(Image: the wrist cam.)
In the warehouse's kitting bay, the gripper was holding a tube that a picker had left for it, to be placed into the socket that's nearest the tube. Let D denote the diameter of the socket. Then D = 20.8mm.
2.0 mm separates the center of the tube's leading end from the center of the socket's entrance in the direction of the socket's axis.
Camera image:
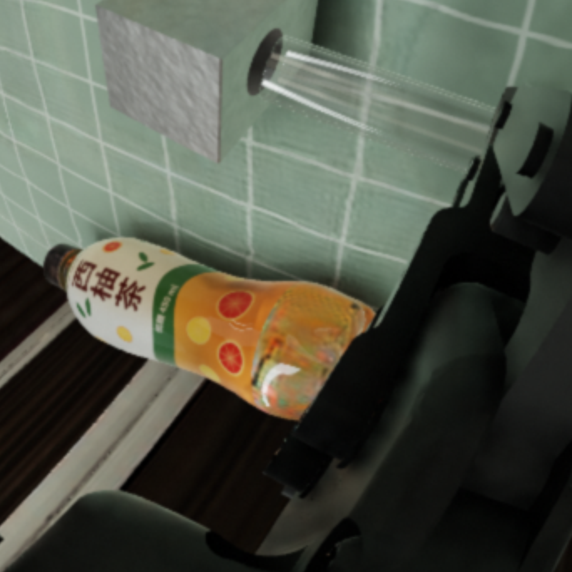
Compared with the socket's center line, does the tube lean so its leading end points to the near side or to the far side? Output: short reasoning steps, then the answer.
If it were straight, the tube would be seen about 71° from end-on
It's seen about 76° from end-on
Its tail end leans 76 - 71 = 5° to the far side, so its leading end points to the near side
Answer: near side
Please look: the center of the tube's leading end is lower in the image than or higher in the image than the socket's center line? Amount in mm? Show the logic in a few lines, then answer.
Leading end at [273, 67], socket at [265, 62]
Gap along the axis ≈ 2.0 mm
Pushed straight in, it lands at [267, 64]
Its miss has a component of 1.3 px toward the bottom of the picture
Scale that way ≈ 3.45 px/mm
Offset = 1.3 / 3.45 = 0.4 mm
Answer: 0.4 mm lower
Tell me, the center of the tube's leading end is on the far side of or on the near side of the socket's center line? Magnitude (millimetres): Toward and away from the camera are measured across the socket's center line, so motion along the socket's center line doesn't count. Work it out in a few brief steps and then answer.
Leading end at [273, 67], socket at [265, 62]
Gap along the axis ≈ 2.0 mm
Pushed straight in, it lands at [267, 64]
Its miss has a component of 3.0 px to the far side
Scale that way ≈ 1.17 px/mm
Offset = 3.0 / 1.17 = 2.6 mm
Answer: 2.6 mm to the far side
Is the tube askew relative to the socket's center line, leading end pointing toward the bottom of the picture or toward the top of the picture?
down
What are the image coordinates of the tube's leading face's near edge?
[265, 63]
